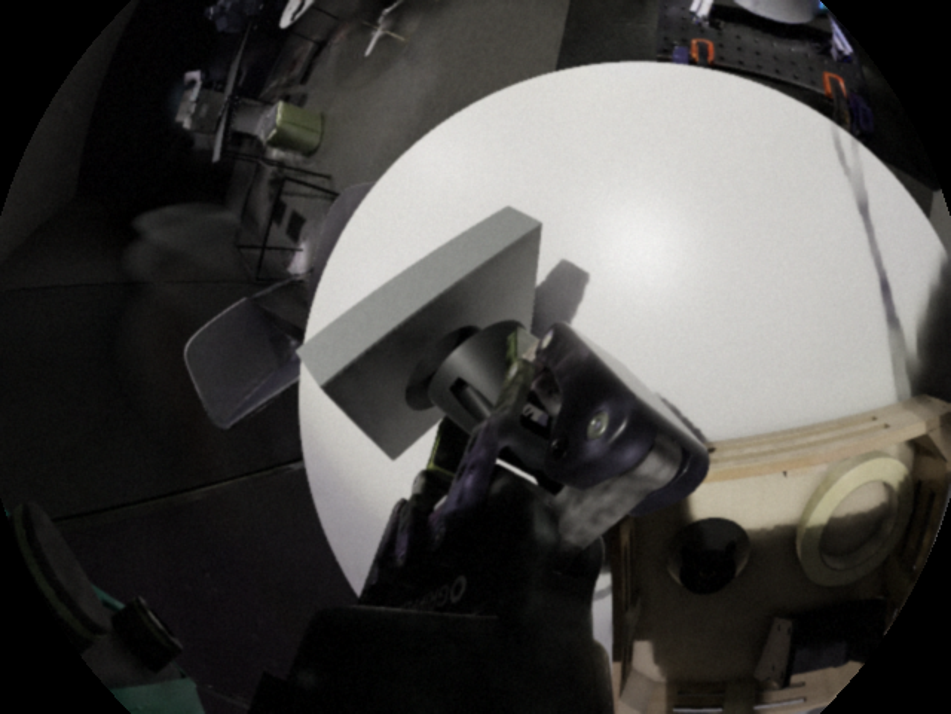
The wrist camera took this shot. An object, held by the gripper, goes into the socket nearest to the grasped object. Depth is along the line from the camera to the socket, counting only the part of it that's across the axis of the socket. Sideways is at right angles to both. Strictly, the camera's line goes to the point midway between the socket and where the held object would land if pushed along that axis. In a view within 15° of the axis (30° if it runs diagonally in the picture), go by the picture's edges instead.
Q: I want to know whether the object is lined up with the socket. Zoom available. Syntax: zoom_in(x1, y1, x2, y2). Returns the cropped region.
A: zoom_in(320, 170, 620, 470)
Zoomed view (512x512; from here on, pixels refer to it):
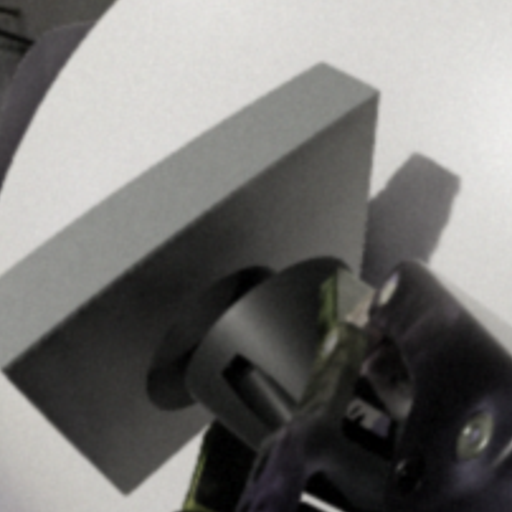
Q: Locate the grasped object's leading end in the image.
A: (272, 334)
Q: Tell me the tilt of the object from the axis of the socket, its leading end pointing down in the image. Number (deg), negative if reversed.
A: -8.9
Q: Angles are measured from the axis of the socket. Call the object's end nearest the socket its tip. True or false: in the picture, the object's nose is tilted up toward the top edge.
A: True
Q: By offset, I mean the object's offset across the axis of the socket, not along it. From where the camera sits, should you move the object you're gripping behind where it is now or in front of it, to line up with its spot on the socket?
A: Behind
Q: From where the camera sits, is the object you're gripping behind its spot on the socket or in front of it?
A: In front
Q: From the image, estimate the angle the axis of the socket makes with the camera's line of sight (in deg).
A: 63.6 degrees
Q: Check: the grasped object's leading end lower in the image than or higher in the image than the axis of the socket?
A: higher
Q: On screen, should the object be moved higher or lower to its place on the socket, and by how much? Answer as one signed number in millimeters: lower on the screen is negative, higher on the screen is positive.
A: -13.8 mm
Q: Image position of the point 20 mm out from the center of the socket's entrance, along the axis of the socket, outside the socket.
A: (257, 377)
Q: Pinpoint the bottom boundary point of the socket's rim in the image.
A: (159, 409)
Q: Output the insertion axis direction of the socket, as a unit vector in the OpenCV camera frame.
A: [-0.70, -0.59, 0.41]
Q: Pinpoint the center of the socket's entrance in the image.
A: (218, 342)
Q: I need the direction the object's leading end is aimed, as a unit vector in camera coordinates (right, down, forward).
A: [-0.58, -0.69, 0.42]
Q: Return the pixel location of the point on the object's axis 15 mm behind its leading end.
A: (302, 369)
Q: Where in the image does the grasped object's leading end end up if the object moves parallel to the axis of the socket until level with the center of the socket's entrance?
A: (224, 292)
